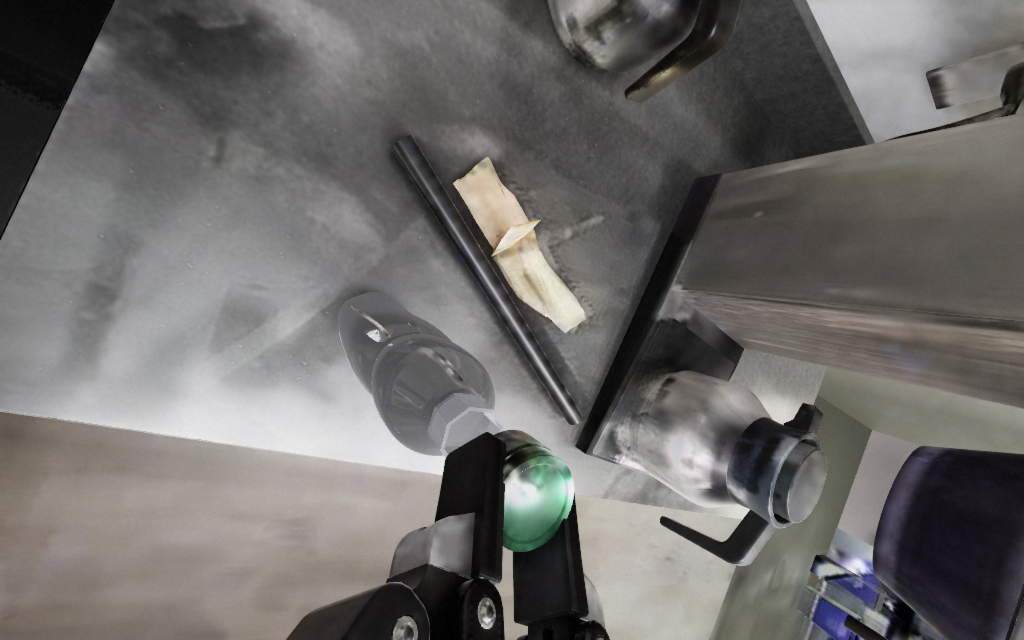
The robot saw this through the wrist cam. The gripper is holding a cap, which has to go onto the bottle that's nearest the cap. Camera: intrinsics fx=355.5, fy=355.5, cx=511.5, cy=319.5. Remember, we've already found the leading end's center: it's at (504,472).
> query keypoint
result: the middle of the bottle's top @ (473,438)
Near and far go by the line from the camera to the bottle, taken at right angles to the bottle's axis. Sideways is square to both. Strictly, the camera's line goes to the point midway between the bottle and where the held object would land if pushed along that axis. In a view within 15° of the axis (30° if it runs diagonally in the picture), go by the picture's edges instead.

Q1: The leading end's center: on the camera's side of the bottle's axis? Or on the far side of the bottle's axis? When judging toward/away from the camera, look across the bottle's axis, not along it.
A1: Far side

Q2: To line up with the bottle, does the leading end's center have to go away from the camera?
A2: No

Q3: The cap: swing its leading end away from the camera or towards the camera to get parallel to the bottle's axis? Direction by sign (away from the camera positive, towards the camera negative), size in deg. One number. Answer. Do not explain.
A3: -3
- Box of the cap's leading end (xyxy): [463, 429, 541, 516]
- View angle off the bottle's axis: 35°
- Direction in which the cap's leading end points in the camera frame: [-0.47, -0.09, 0.88]
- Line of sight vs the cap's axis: 39°
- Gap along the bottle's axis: 14 mm
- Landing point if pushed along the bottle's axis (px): (487,453)
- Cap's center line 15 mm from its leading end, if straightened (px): (526,498)
